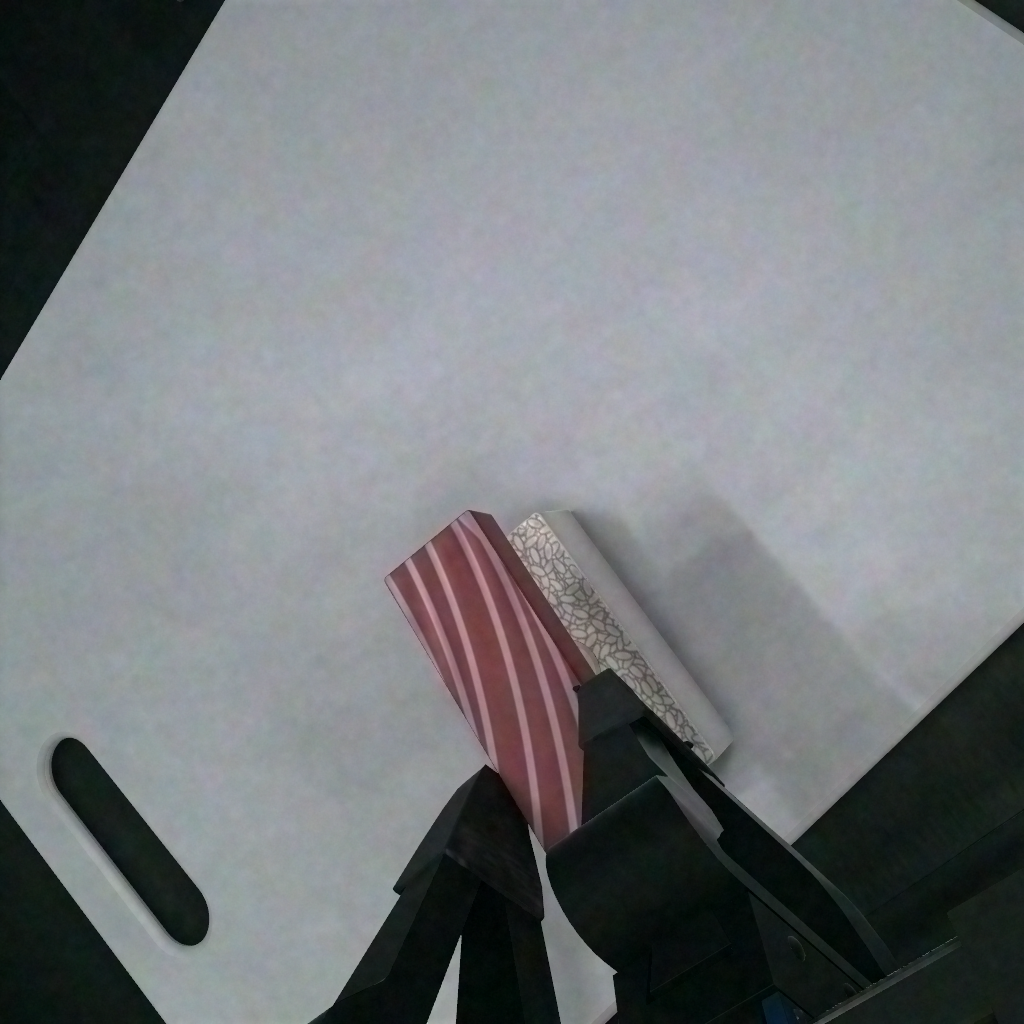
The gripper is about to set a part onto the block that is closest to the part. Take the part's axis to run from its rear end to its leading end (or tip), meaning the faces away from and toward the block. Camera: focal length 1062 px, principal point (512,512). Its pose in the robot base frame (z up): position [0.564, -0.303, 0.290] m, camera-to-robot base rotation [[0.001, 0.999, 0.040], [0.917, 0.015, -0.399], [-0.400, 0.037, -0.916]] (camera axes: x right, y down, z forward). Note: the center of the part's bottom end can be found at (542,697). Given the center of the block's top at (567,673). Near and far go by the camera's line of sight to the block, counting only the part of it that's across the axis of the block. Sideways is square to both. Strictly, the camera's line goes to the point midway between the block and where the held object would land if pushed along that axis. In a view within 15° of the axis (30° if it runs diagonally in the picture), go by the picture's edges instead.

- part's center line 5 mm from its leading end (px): (531,698)
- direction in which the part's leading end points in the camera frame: [0.45, 0.10, 0.89]
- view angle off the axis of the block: 23.2 degrees
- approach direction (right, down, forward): [0.40, -0.04, 0.92]
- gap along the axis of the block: 39 mm
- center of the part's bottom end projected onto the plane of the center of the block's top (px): (605,664)
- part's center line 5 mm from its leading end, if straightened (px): (533,702)
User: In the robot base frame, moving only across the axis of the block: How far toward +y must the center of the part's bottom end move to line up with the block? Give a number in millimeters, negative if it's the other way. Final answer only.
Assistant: -10
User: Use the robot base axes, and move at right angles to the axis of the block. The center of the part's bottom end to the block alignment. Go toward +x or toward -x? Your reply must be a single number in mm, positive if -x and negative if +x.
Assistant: -3
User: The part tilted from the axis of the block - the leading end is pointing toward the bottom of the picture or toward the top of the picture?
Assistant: down
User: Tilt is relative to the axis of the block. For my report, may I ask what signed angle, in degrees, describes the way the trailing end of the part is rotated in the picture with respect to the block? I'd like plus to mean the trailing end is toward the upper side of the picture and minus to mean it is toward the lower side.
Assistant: +8.7°
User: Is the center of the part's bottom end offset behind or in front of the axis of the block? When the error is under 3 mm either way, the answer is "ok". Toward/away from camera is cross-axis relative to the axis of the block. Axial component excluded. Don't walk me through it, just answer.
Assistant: in front
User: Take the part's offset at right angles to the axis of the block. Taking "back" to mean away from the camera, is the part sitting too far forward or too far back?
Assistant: too far forward
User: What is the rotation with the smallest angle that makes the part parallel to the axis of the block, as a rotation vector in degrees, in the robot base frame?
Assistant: [-4, 8, 0]
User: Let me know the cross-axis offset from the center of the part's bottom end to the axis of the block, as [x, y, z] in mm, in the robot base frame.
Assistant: [2.9, -9.5, 0.0]
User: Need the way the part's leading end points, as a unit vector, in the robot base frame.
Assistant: [0.14, 0.06, -0.99]
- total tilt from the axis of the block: 8.7 degrees
